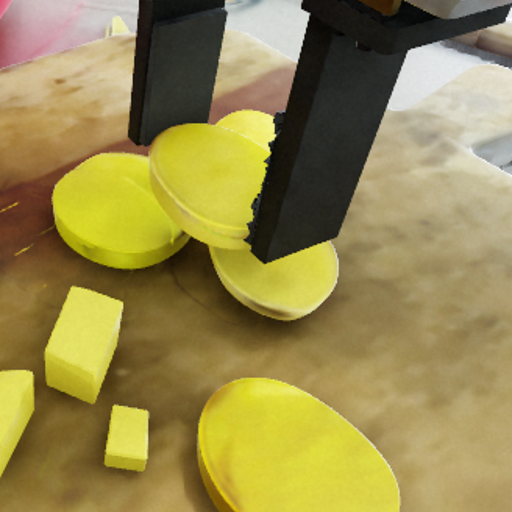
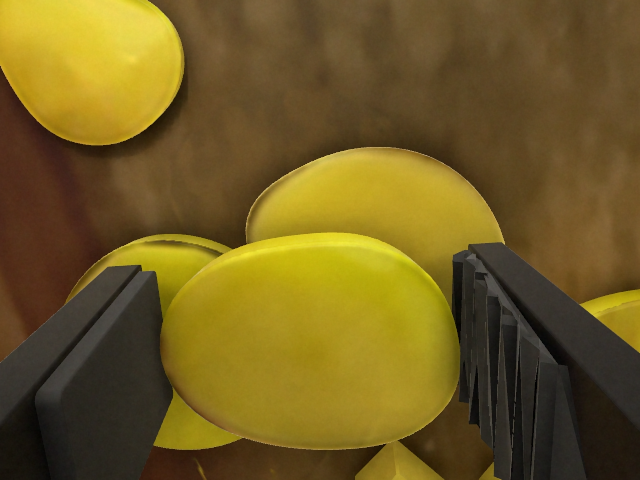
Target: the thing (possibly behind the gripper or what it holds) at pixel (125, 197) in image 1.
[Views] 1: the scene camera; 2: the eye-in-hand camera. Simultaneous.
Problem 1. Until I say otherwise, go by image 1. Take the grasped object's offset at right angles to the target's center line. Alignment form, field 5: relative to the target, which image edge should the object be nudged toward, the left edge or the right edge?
Left edge
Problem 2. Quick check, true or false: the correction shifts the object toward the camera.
False
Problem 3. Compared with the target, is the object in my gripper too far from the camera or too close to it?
It's too close to the camera.
